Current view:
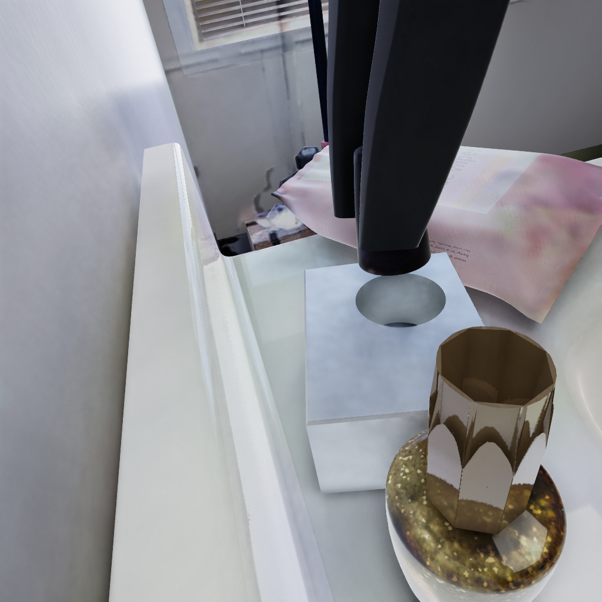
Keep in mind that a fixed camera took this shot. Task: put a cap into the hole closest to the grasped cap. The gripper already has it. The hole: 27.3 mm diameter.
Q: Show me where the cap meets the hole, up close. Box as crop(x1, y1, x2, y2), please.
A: crop(320, 190, 500, 370)
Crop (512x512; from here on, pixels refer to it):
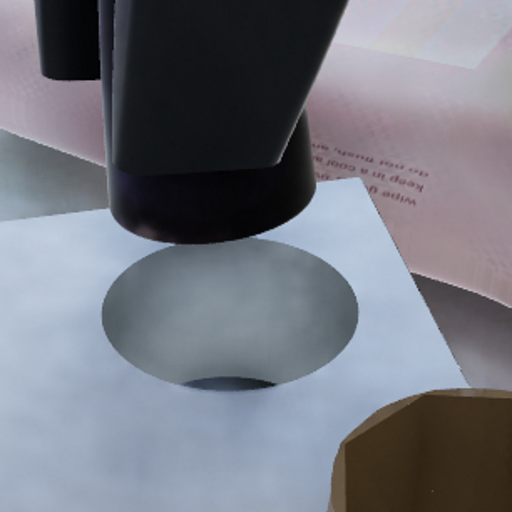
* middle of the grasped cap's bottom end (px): (211, 197)
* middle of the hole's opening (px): (227, 307)
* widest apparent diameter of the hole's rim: 257 px
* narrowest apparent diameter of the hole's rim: 154 px
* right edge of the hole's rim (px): (358, 305)
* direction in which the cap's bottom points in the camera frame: [0.20, 0.84, 0.50]
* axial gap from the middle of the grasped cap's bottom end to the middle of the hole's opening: 7.2 mm
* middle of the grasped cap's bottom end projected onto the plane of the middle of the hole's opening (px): (212, 250)

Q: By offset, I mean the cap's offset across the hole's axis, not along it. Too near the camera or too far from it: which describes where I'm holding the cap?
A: Too far from it.

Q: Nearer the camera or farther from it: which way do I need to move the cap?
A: Nearer the camera.

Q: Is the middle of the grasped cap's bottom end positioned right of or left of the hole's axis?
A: left

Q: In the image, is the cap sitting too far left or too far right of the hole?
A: Left

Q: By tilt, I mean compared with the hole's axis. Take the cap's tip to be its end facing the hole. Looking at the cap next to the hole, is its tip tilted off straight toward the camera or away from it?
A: Its tip is tilted off toward the camera.

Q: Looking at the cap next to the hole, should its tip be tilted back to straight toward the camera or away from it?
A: Its tip should be tilted back away from the camera.
